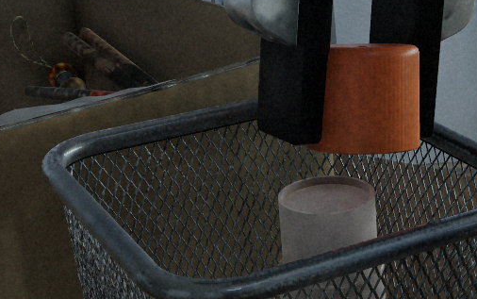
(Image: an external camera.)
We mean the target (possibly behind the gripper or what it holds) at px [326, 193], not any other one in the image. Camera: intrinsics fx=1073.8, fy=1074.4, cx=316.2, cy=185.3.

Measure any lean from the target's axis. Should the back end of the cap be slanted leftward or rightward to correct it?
It should be slanted leftward.

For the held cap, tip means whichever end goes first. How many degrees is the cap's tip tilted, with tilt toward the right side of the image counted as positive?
-3°

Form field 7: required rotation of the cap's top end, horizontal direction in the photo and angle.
Left, 3°

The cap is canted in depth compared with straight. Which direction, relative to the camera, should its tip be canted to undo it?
Away from the camera

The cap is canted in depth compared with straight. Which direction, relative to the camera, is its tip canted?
Toward the camera

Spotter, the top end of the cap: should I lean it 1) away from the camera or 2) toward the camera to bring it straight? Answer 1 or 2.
2

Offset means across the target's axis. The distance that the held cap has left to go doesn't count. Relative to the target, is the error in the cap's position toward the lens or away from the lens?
Away from the lens

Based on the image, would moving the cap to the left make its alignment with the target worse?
No

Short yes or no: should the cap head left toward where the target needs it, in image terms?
Yes

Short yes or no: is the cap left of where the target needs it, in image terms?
No
